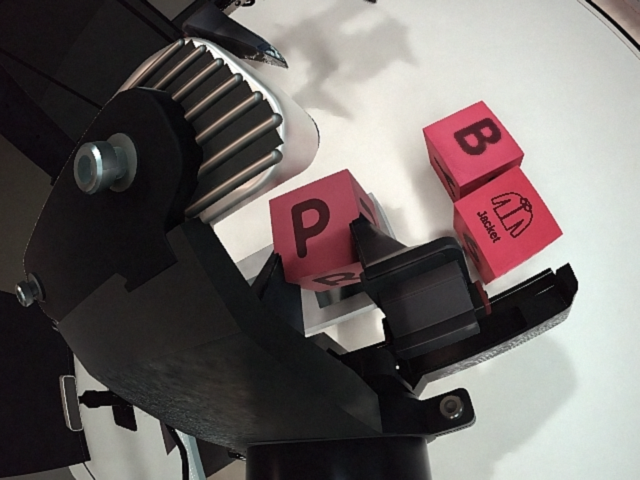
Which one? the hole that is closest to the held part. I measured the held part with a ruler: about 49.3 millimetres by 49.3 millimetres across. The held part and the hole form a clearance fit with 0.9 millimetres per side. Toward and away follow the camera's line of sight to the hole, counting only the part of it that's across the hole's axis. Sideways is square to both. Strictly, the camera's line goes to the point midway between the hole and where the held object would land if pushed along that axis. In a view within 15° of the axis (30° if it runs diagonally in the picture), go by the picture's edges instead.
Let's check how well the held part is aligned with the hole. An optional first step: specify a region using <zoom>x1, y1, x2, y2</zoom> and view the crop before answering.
<zoom>260, 180, 460, 380</zoom>
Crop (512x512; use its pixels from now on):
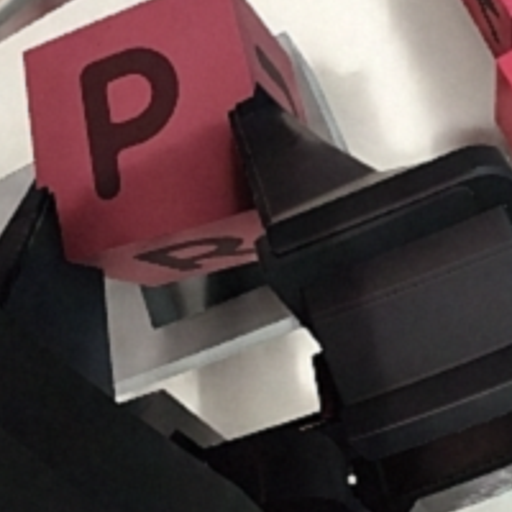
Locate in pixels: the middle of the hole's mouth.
(206, 207)
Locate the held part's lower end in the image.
(222, 172)
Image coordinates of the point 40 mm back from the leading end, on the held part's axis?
(154, 129)
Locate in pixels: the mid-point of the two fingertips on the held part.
(156, 125)
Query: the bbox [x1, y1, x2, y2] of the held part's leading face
[123, 56, 336, 287]
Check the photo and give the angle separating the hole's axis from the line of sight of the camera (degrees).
24 degrees
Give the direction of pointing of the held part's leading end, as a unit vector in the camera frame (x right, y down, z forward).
[0.43, 0.24, 0.87]
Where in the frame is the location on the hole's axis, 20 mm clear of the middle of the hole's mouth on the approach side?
(176, 193)
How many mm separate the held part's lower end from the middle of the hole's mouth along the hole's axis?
8.9 mm
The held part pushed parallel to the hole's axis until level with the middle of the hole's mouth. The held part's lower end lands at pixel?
(233, 179)
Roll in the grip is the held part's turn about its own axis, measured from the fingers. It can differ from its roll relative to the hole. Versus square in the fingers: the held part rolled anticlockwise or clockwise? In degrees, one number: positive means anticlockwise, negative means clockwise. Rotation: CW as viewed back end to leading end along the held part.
-8
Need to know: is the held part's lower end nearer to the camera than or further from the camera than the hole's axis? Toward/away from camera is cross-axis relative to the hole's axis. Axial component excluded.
nearer
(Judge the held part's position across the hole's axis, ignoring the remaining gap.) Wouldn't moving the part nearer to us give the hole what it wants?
No
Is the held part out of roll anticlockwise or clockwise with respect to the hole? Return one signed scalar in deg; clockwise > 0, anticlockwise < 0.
9
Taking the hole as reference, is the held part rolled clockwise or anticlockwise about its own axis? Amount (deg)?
clockwise, 9 degrees
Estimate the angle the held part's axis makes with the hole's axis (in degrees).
0 degrees
